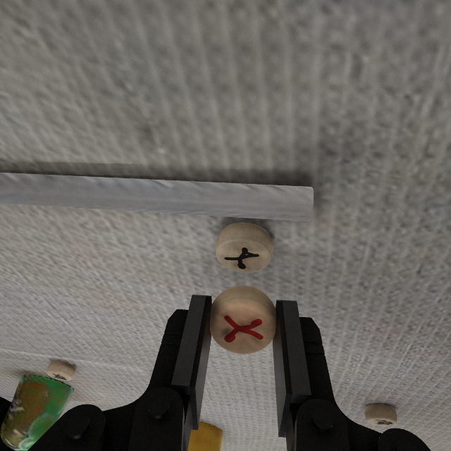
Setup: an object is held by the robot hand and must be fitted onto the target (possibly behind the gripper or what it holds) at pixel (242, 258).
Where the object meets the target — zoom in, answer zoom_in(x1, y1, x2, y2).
zoom_in(160, 200, 320, 360)
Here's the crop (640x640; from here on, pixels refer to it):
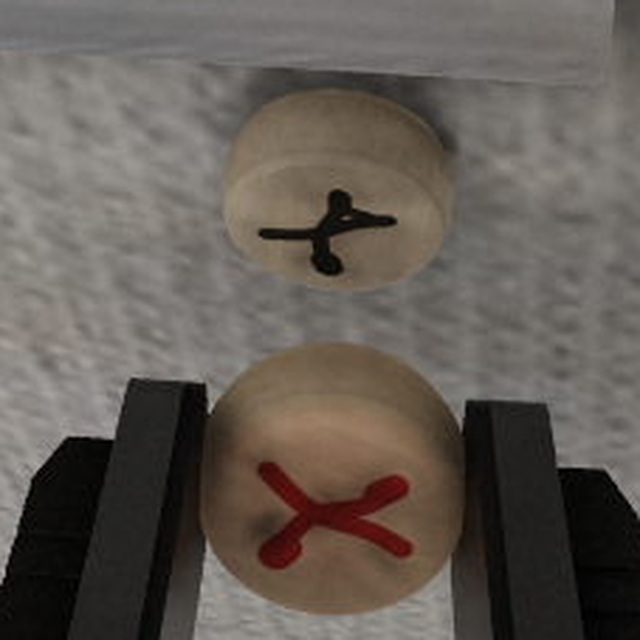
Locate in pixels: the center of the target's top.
(331, 233)
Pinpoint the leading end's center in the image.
(333, 442)
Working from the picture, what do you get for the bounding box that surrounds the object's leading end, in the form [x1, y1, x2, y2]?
[209, 334, 458, 544]
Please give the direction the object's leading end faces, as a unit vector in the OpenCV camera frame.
[0.07, -0.36, 0.93]
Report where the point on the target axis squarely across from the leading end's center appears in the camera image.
(304, 438)
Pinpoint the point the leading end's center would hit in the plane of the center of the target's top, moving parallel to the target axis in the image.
(356, 237)
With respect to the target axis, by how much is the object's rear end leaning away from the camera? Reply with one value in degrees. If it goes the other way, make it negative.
-27
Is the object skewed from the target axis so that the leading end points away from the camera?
yes
